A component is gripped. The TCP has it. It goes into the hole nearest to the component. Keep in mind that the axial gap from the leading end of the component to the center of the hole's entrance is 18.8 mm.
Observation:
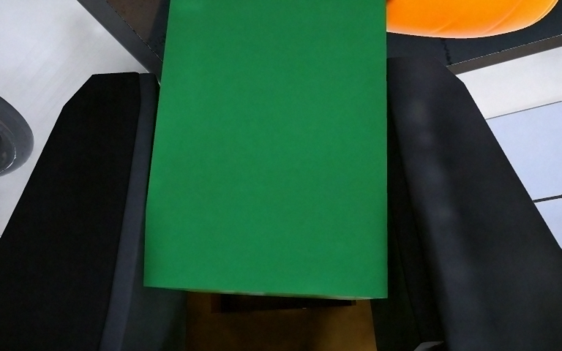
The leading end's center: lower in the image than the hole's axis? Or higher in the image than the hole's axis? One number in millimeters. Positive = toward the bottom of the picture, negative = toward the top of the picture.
0.0
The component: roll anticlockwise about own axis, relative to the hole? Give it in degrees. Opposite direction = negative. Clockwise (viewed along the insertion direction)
-6
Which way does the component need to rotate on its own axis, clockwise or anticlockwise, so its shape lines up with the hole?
anticlockwise
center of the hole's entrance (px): [278, 210]
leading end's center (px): [282, 190]
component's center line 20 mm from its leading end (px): [277, 160]
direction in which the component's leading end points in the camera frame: [0.04, 0.25, 0.97]
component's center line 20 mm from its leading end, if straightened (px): [274, 159]
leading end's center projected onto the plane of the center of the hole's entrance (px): [286, 209]
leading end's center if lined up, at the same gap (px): [272, 190]
